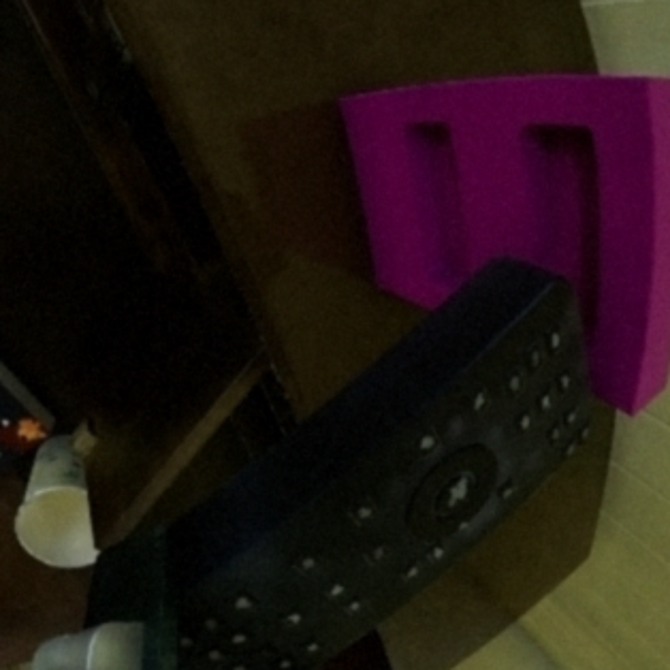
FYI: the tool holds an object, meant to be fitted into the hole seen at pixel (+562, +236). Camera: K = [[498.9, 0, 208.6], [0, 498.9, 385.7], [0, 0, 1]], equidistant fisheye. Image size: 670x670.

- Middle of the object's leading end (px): (558, 342)
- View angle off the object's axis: 61°
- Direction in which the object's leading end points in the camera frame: [0.77, -0.63, -0.08]
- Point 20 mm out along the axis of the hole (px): (516, 254)
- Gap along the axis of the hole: 10.2 mm
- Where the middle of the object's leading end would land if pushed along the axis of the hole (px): (579, 330)
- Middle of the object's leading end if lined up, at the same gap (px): (539, 245)

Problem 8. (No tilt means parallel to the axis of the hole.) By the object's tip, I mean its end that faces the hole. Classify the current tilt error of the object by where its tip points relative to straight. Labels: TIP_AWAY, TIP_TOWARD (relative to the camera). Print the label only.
TIP_TOWARD

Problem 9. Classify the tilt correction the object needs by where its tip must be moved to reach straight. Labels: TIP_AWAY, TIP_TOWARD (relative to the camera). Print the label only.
TIP_AWAY

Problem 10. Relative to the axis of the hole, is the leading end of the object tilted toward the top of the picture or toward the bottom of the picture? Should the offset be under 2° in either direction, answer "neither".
Up

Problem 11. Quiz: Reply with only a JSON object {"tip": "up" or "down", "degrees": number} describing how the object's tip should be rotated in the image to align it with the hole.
{"tip": "down", "degrees": 16}

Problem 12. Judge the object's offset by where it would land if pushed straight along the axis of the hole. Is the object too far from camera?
Yes

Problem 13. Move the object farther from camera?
No
